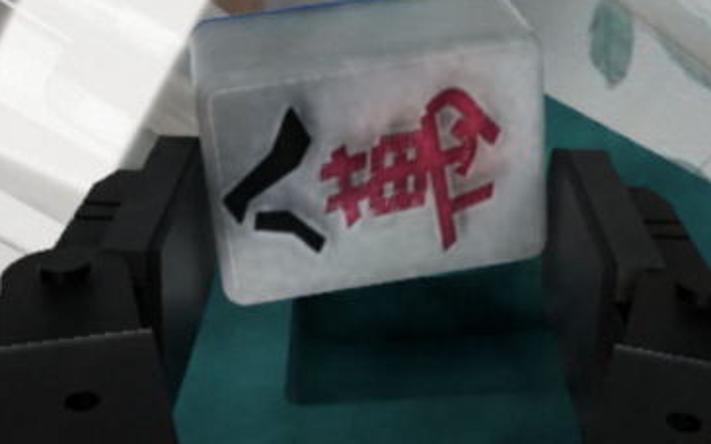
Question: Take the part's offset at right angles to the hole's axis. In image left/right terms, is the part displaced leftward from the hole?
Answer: Yes
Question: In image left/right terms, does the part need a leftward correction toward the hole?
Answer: No
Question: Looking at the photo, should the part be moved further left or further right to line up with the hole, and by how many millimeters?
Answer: Further right, 10.4 mm
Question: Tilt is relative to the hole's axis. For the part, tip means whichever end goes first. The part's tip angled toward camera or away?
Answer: toward
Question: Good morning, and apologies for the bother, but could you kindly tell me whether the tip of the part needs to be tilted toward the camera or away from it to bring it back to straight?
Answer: Away
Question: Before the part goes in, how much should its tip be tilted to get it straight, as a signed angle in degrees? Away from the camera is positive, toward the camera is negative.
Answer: +2.4°
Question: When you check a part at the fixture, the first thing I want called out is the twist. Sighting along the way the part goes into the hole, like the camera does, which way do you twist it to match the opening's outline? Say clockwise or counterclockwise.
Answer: clockwise
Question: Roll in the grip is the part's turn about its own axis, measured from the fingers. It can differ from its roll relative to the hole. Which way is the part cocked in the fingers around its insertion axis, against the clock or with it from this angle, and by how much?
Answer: Against the clock, 10.5°
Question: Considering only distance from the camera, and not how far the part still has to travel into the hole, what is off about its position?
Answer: It is too far from the camera
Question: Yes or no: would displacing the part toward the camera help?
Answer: Yes
